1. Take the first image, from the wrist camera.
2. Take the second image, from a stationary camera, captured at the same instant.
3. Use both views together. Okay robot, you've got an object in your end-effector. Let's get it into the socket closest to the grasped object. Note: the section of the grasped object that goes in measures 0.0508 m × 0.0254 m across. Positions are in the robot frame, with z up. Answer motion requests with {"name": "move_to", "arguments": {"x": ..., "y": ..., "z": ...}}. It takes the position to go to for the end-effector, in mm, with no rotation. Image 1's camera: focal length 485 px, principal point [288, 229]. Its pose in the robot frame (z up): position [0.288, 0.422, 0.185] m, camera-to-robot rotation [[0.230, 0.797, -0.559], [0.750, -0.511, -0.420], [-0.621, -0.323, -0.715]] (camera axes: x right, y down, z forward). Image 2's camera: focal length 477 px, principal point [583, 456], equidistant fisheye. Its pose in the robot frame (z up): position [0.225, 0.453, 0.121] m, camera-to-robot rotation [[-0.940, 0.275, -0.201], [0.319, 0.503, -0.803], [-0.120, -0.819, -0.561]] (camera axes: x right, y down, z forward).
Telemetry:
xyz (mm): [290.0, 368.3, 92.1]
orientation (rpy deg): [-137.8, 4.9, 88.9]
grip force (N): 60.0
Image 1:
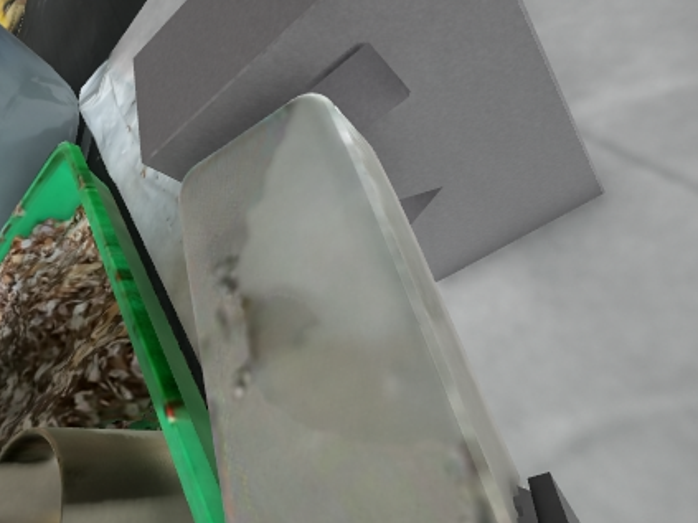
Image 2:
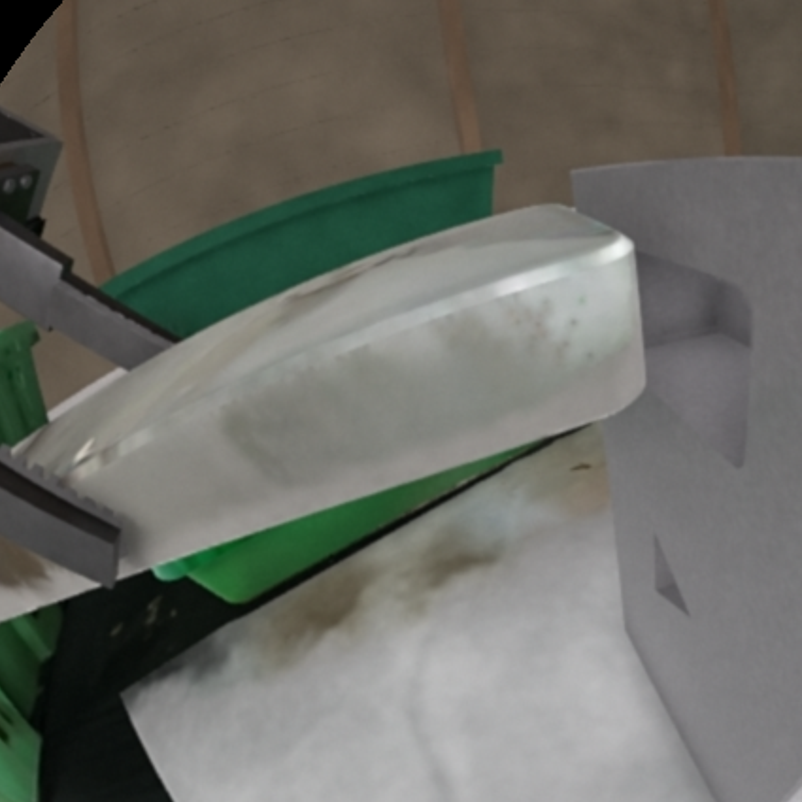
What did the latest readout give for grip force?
60.0 N
